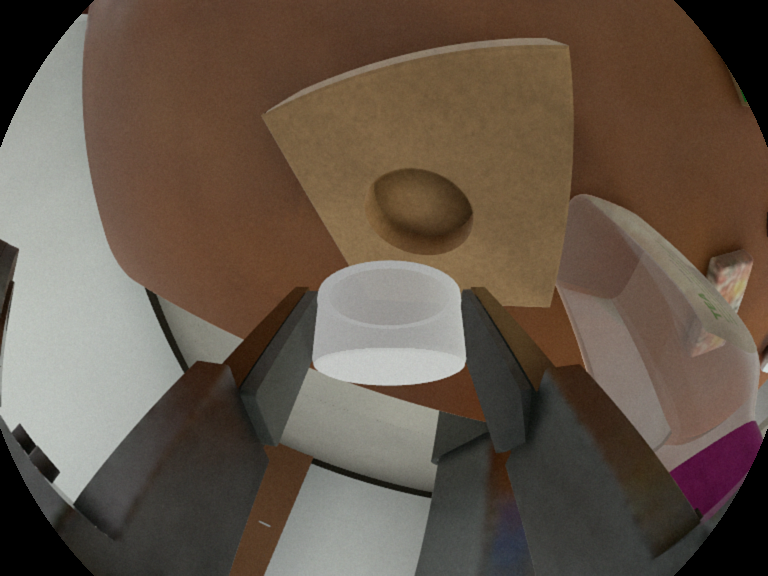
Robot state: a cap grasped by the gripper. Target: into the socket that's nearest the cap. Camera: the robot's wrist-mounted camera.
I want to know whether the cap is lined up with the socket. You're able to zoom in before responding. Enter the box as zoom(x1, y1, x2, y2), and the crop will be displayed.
zoom(230, 90, 550, 410)
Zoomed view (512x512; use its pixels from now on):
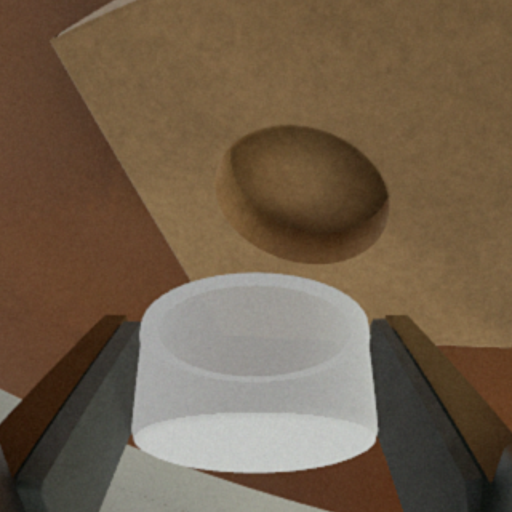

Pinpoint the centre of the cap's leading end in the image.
(254, 339)

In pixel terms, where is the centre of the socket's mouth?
(299, 202)

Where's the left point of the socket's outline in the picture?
(215, 177)

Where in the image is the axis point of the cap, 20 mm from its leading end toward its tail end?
(254, 450)

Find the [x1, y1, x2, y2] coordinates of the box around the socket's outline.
[214, 125, 389, 264]

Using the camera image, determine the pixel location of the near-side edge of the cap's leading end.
(277, 273)

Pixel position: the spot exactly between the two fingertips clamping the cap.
(255, 357)

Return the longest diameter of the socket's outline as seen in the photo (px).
178 px

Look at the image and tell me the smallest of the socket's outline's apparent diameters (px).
134 px

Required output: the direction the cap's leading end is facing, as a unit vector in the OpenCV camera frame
[0.01, -0.86, 0.50]

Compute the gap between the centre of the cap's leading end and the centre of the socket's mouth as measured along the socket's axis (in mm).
38.1 mm

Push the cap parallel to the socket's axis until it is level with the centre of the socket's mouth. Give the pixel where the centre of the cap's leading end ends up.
(299, 202)

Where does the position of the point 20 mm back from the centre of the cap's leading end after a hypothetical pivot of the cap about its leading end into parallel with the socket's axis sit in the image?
(220, 442)

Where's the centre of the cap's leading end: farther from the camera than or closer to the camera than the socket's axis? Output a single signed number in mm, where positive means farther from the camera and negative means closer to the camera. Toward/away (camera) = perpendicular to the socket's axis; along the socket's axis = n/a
+0.1

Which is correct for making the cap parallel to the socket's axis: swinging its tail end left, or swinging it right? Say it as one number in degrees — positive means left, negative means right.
+16
